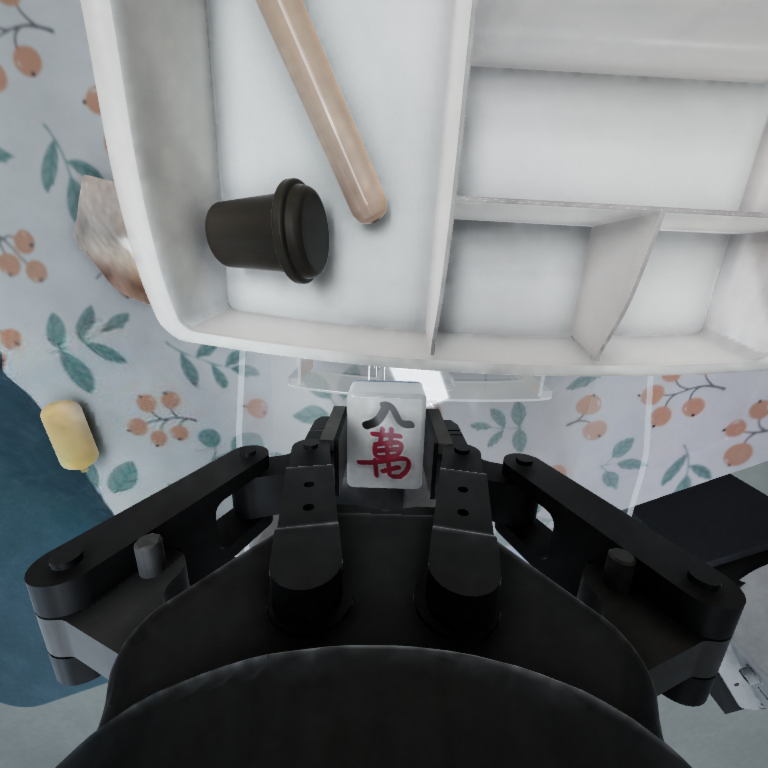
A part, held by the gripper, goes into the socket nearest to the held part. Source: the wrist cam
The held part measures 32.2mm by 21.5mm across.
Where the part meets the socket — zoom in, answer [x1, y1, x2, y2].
[270, 350, 470, 550]
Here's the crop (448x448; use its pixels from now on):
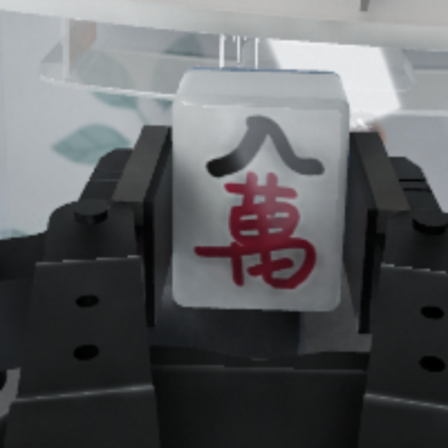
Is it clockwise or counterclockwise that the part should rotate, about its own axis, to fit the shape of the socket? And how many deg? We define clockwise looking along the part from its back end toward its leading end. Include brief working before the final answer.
Across its leading end, its midline runs from (179, 281) to (334, 286)
Matched to the socket, that would run from (179, 281) to (334, 285)
So it's rolled about 1° clockwise
=> 1° counterclockwise
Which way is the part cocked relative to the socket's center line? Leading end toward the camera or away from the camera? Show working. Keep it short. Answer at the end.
Leading end at (256, 283)
30 mm back along its center line: (260, 145)
If it were straight, that would be at (262, 147)
The difference has a component of 1.8 px away from the camera
At about 1.97 px/mm, that's 1.8 / 1.97 = 0.9 mm
Its back end leans asin(0.9 / 30) = 2° that way, so its leading end points toward the camera
=> toward
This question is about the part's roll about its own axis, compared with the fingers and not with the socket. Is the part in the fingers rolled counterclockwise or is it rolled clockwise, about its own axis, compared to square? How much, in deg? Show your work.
Across its leading end, its midline runs from (179, 281) to (334, 286)
Square in the fingers, that would run from (179, 281) to (334, 285)
So it's rolled about 0°
=> 0°
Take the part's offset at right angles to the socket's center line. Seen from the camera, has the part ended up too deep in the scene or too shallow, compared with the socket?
Too deep
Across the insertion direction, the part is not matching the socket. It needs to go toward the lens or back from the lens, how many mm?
Toward the lens, 1.7 mm.
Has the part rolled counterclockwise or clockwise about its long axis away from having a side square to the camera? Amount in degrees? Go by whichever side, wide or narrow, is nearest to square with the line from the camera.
0°
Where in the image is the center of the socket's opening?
(219, 319)
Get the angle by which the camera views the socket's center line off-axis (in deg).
56
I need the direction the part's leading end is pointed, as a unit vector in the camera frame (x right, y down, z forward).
[-0.02, 0.96, 0.27]
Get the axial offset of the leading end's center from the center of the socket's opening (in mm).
7.6
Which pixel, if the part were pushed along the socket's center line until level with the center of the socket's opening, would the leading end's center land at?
(255, 316)
